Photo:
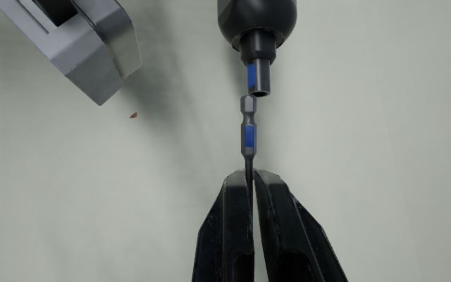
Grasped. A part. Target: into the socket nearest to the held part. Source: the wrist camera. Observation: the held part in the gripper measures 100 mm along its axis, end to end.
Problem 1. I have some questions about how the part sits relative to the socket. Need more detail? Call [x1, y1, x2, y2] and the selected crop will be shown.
[200, 60, 300, 160]
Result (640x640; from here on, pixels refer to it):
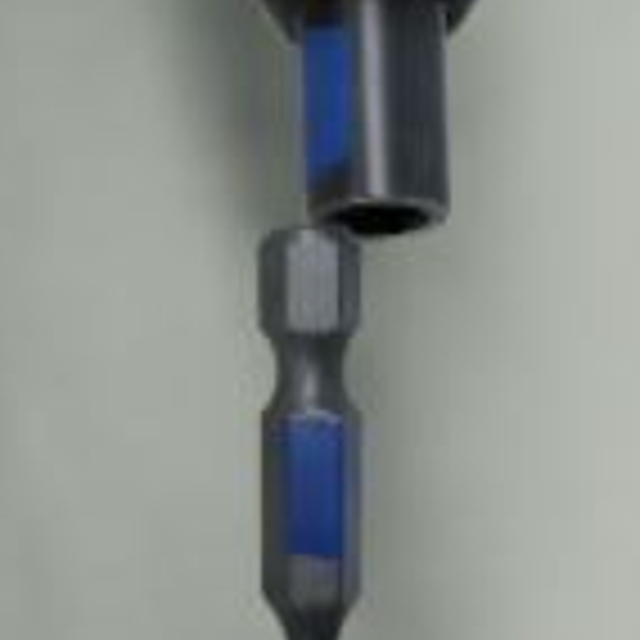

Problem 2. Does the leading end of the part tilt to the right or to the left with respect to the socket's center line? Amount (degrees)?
1° right

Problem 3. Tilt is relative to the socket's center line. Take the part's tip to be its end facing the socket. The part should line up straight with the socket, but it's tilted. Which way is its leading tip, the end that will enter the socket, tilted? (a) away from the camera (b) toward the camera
b

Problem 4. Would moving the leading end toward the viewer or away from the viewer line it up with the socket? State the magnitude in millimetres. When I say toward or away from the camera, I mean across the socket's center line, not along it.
3.5 mm away

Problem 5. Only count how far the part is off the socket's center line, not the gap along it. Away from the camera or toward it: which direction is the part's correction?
Away from the camera.
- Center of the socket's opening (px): (377,221)
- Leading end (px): (309,228)
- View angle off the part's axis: 87°
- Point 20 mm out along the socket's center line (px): (385,503)
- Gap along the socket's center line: 1.2 mm
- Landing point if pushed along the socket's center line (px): (308,210)
